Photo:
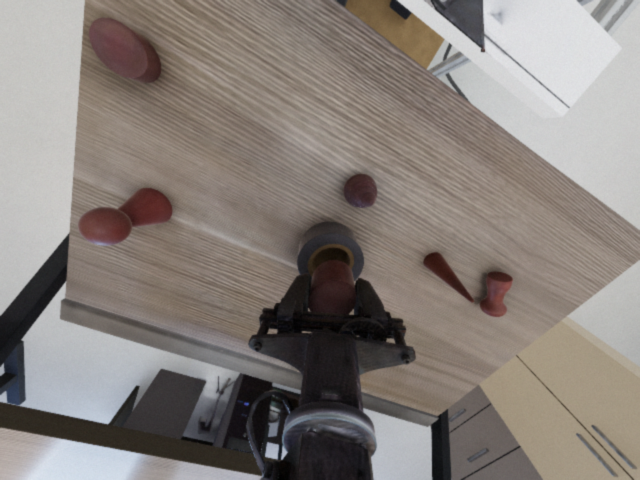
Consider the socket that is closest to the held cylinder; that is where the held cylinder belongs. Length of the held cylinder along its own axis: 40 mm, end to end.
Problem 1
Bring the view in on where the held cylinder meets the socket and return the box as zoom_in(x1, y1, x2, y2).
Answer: zoom_in(270, 210, 370, 310)
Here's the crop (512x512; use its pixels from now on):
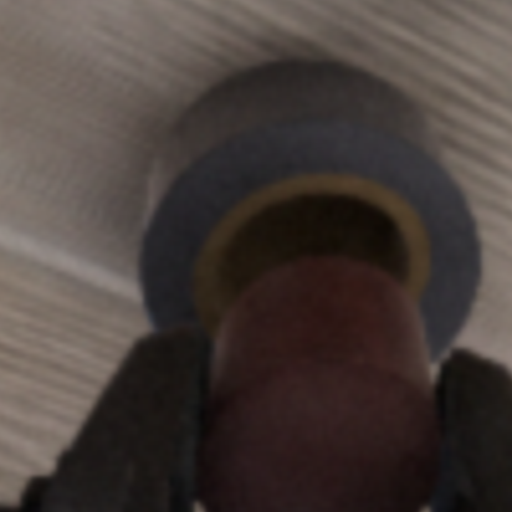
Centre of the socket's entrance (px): (311, 277)
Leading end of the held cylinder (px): (318, 347)
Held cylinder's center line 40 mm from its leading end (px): (318, 467)
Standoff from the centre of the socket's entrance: 18 mm
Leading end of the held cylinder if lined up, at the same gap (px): (318, 327)
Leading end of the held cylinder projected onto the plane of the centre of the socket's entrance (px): (311, 296)
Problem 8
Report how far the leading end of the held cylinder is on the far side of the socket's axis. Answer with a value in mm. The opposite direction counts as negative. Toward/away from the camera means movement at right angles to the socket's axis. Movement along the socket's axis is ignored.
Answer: 5
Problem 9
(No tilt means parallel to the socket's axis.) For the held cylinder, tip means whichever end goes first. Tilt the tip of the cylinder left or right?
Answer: Left
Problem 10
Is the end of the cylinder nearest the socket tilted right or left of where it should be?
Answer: right
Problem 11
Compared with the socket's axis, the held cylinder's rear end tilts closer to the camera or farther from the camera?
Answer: Closer
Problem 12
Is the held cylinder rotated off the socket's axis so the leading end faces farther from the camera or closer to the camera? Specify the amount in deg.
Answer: Farther, 8 degrees
